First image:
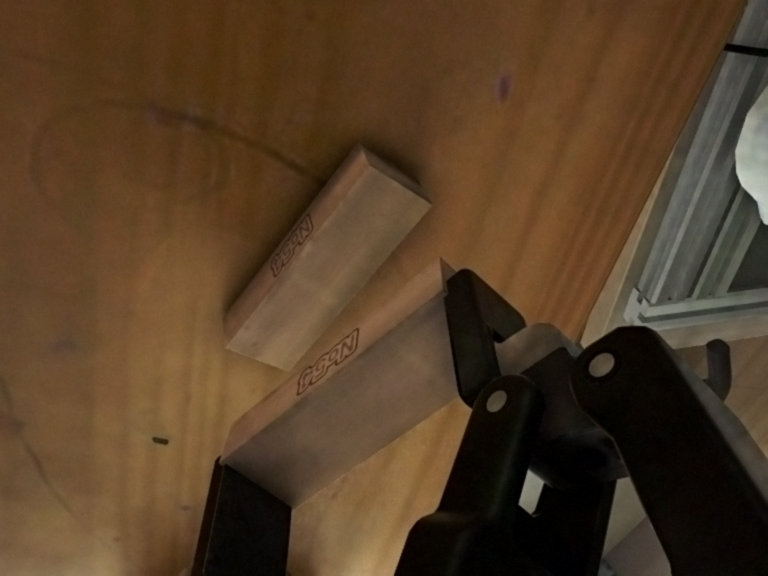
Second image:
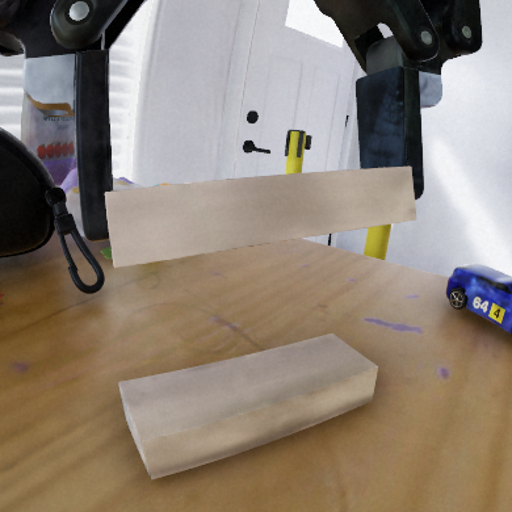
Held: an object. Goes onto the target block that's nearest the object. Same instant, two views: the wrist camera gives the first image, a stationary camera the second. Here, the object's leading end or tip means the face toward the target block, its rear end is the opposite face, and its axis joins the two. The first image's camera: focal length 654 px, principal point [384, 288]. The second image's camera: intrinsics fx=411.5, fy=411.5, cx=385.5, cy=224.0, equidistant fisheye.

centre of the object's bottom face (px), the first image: [361, 375]
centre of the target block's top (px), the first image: [325, 278]
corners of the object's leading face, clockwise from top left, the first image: [231, 423], [440, 255], [507, 321], [298, 470]
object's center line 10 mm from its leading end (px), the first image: [358, 401]
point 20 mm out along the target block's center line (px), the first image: [337, 321]
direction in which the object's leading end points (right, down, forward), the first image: [0.03, -0.52, 0.85]
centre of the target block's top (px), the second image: [254, 378]
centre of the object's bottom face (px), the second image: [268, 238]
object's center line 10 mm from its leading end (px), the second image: [263, 198]
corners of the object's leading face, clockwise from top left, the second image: [115, 258], [366, 220], [417, 219], [114, 268]
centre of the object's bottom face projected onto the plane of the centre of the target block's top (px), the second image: [261, 379]
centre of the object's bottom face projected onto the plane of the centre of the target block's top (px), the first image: [331, 277]
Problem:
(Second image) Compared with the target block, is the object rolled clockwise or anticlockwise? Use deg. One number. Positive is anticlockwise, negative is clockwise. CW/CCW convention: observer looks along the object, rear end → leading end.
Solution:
-7
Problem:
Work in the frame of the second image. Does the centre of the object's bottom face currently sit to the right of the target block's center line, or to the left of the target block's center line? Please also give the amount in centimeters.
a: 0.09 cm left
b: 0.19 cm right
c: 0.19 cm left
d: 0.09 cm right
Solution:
b
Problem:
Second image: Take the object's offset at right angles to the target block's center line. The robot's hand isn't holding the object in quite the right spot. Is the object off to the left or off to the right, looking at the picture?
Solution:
It's off to the right.
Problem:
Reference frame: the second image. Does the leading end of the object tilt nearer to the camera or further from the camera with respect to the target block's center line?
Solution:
nearer
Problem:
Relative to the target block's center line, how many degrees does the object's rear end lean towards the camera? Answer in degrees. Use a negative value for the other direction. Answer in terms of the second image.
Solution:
-13
